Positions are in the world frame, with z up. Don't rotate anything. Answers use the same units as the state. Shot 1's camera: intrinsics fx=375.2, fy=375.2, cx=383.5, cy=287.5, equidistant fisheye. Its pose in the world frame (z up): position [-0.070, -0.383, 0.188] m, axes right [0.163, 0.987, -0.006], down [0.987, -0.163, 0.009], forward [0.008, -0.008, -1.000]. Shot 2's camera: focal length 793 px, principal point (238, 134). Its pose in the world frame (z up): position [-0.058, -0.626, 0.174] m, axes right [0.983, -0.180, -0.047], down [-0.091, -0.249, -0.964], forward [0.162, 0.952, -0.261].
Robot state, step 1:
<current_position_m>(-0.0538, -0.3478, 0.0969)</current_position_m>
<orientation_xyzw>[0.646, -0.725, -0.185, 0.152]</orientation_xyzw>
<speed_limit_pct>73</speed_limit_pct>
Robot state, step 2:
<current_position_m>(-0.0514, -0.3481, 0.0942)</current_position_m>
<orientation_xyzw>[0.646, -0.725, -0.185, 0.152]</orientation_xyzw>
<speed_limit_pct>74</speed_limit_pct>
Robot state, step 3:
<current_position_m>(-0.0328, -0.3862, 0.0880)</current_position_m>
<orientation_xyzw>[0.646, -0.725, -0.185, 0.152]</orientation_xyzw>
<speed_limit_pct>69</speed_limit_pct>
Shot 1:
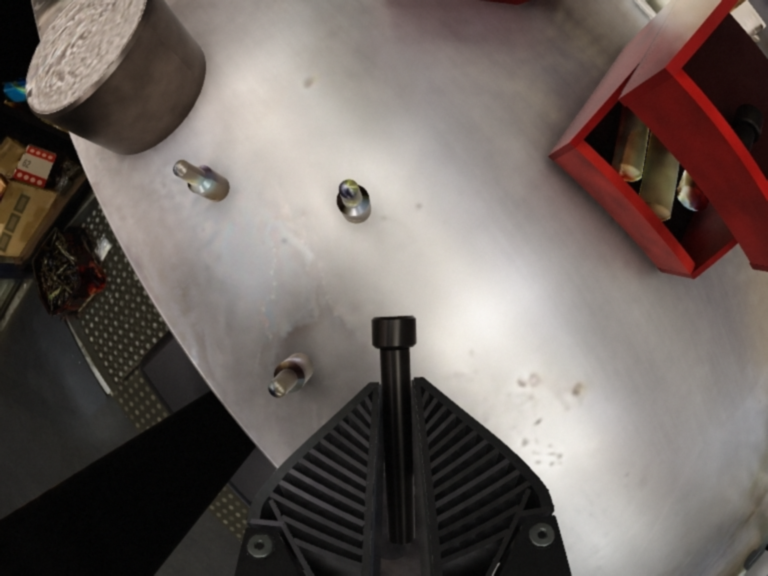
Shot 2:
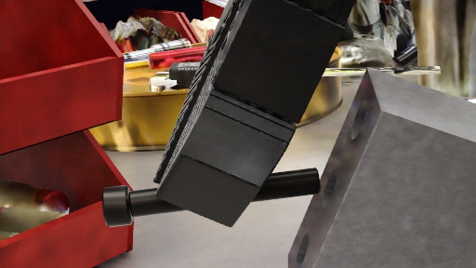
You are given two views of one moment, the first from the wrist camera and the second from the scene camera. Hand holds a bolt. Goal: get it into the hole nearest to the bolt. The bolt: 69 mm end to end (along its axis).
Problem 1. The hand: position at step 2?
(-0.0514, -0.3481, 0.0942)
